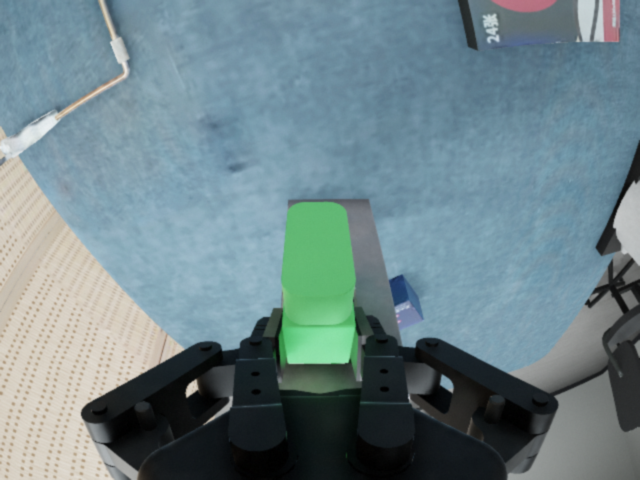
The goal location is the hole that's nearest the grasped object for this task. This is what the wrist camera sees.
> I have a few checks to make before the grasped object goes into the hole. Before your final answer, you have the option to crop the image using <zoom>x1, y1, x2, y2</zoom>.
<zoom>170, 190, 370, 390</zoom>
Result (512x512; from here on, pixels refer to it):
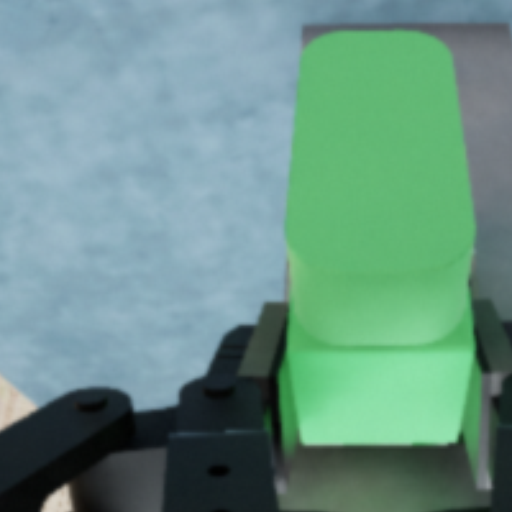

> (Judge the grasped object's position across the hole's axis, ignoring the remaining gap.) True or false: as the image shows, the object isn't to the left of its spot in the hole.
False

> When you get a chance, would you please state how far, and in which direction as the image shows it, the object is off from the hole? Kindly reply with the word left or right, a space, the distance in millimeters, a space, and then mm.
left 7.8 mm

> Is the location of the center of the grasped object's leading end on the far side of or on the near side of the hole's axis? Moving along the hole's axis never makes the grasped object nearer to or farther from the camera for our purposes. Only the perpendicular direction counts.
Near side

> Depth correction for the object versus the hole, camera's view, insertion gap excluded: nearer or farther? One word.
farther

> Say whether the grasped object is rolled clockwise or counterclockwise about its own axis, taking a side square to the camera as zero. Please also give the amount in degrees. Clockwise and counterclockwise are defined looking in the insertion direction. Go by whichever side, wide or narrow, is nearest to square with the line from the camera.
2° counterclockwise

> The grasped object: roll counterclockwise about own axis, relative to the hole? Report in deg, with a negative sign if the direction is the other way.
-1

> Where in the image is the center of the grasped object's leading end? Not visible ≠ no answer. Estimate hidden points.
[377, 318]

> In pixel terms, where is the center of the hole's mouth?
[412, 318]

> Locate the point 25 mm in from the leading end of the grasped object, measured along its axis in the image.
[379, 246]

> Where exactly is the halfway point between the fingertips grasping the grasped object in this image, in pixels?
[378, 359]

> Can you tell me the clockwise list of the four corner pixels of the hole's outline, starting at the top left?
[342, 213], [469, 211], [498, 441], [341, 447]

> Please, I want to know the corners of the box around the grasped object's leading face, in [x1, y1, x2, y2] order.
[301, 212, 459, 446]

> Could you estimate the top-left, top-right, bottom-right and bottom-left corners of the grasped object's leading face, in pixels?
[312, 213], [439, 212], [459, 444], [301, 446]

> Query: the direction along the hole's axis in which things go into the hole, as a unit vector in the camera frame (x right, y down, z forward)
[-0.01, 0.73, 0.69]

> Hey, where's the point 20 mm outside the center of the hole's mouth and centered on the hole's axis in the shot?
[416, 266]

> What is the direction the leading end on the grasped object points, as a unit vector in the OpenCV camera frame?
[-0.02, 0.74, 0.67]

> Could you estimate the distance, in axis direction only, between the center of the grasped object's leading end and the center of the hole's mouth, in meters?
0.0048

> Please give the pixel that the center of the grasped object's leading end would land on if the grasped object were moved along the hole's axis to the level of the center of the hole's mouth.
[377, 329]

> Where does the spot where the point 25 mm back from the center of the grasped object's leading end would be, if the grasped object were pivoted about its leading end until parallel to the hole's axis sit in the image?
[378, 249]
